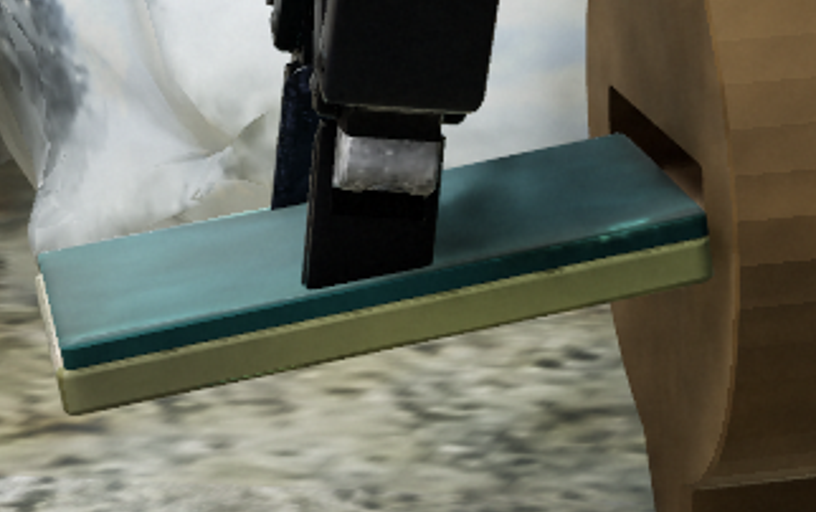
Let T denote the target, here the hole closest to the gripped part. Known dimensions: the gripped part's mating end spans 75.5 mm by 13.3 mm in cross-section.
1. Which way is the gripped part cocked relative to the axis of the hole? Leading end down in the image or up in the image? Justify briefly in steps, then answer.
Leading end at (668,201)
50 mm back along its center line: (412,256)
If it were straight, that would be at (408,226)
The difference has a component of 30.3 px down in the image
At about 5.35 px/mm, that's 30.3 / 5.35 = 5.7 mm
Its rear end leans asin(5.7 / 50) = 7° that way, so its leading end points up in the image
Answer: Up

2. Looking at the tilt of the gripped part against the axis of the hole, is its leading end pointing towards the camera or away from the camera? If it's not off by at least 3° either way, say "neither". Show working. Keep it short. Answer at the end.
If it were straight, the gripped part would be seen about 77° from end-on
It's seen about 79° from end-on
Its rear end leans 79 - 77 = 2° away from the camera, so its leading end points towards the camera
Answer: neither

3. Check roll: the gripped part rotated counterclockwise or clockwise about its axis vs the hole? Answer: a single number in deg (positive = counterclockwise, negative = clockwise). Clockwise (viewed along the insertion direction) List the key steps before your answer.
Across its leading end, its midline runs from (663,168) to (674,234)
Matched to the hole, that would run from (663,168) to (674,234)
So it's rolled about 0°
Answer: 0

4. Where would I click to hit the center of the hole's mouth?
(654,168)

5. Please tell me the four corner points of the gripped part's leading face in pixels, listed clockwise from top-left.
(621,129), (710,212), (721,281), (631,192)

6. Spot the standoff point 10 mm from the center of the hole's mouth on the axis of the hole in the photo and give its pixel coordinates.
(604,173)

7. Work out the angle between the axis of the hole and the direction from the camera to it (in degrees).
78°

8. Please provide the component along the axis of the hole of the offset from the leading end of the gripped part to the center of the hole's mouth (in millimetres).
3.0 mm

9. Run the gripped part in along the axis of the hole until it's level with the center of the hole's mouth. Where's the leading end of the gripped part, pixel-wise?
(684,200)
